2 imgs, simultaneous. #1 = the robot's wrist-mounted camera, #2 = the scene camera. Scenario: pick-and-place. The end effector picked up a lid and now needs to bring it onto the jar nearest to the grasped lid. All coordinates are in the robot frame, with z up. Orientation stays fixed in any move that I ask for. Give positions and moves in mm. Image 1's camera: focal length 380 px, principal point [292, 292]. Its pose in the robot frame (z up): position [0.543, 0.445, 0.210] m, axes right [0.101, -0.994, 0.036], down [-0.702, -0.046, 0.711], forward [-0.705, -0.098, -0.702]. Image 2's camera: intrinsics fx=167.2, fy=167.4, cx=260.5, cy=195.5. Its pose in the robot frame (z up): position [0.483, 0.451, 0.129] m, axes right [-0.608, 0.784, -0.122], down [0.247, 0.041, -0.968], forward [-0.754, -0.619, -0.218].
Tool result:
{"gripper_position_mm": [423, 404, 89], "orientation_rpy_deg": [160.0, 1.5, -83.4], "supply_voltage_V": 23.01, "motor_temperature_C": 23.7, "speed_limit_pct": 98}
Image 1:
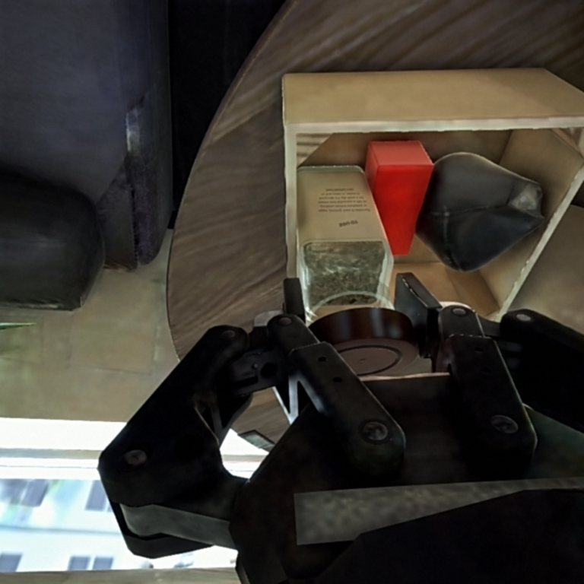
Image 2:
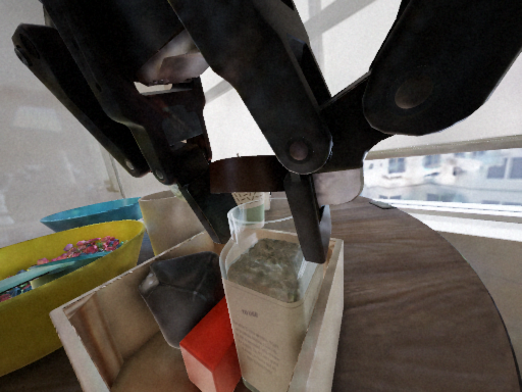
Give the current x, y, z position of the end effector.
[423, 404, 89]

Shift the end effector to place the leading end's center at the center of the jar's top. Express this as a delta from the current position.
[-3, 1, -9]

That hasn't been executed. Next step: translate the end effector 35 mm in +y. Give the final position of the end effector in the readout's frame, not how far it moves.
[423, 439, 89]
